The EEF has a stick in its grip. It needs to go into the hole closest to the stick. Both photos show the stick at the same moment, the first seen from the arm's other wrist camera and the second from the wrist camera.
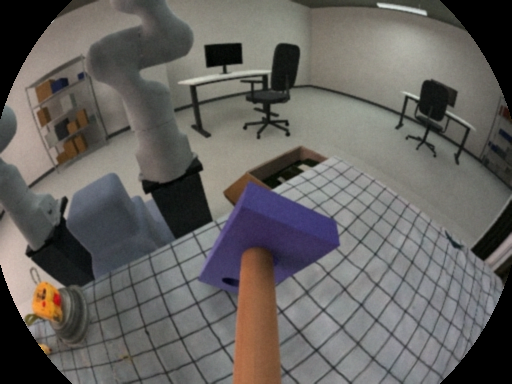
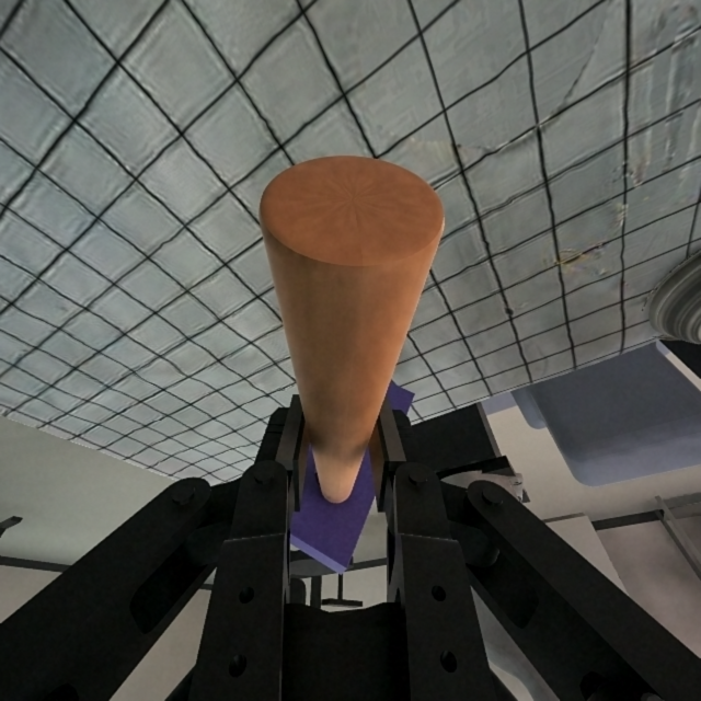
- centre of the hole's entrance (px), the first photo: (261, 260)
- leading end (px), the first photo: (257, 257)
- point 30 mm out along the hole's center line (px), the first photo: (256, 293)
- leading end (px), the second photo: (336, 486)
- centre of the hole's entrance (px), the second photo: (332, 473)
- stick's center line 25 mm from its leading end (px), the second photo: (336, 480)
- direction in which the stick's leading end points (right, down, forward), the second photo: [-0.05, 0.53, 0.85]
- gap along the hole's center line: 3 mm
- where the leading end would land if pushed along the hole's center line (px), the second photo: (335, 487)
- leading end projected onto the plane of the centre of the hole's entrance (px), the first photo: (257, 253)
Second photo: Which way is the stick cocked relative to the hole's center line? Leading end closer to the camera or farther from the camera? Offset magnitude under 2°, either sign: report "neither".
farther
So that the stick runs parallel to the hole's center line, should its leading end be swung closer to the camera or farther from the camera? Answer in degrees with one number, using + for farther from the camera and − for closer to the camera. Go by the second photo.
-15
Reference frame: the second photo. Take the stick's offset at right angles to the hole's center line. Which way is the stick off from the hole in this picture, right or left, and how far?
Right, 7 mm
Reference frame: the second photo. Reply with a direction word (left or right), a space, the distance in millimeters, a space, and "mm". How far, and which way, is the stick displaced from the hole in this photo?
right 7 mm
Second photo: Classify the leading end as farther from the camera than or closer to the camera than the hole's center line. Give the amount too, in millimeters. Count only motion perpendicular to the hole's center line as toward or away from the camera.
9 mm closer
